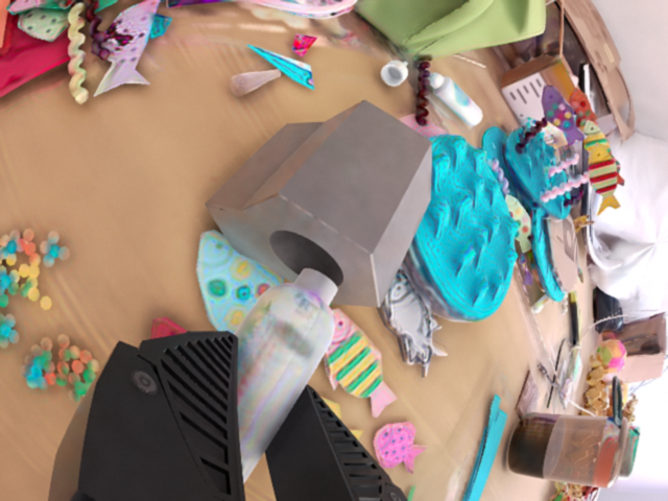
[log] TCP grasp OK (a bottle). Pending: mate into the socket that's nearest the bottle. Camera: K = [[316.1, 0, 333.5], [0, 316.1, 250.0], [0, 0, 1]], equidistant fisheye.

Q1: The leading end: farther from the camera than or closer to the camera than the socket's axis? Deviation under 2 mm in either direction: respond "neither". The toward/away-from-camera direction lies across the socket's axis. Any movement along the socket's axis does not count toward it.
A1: farther
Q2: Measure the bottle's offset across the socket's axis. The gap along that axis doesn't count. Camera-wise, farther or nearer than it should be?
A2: Farther
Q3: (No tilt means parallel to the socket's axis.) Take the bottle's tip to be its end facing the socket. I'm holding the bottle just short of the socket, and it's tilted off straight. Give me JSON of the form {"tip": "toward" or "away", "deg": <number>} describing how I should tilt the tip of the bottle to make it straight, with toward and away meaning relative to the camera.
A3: {"tip": "away", "deg": 3}
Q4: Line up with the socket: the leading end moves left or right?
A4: left
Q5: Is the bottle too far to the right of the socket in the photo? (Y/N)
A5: Y
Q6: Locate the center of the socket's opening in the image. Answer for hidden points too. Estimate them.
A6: (305, 260)
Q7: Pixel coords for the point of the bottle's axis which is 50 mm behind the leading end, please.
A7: (248, 393)
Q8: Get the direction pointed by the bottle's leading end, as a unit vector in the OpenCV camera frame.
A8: [0.49, -0.76, 0.44]
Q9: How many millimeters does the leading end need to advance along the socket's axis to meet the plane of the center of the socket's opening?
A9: 1.5 mm
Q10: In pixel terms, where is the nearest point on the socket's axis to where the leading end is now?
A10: (303, 263)
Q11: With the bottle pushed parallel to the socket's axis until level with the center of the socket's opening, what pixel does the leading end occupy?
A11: (321, 277)
